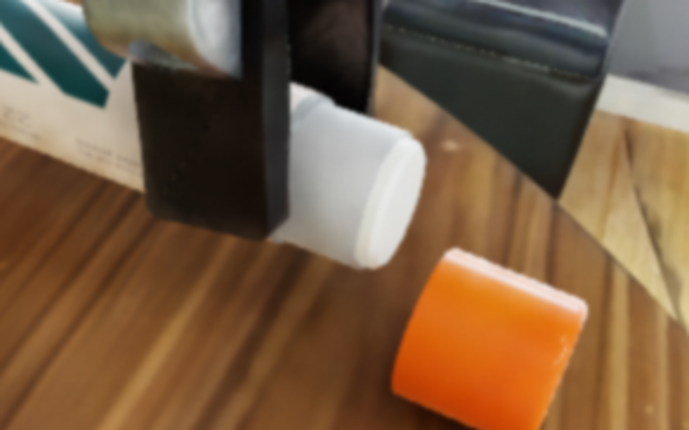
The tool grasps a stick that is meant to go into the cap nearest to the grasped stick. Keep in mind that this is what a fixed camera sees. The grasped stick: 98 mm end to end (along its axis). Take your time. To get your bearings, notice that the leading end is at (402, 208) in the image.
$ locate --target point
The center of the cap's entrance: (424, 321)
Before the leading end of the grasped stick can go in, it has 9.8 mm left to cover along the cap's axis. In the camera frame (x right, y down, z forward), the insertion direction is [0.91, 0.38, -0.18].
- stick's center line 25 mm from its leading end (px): (270, 159)
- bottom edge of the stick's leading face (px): (378, 271)
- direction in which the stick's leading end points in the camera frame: [0.92, 0.36, -0.15]
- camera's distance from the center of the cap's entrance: 13.7 cm
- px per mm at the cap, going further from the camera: 1.0
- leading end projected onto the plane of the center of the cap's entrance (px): (455, 230)
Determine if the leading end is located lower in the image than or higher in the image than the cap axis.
higher
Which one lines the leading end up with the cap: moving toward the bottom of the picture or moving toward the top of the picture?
down
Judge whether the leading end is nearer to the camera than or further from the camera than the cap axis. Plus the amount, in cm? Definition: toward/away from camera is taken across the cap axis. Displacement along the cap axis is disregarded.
Unclear from this view: probably between 1.30 cm nearer and 0.30 cm nearer. I'd look again from closer, or from another side.
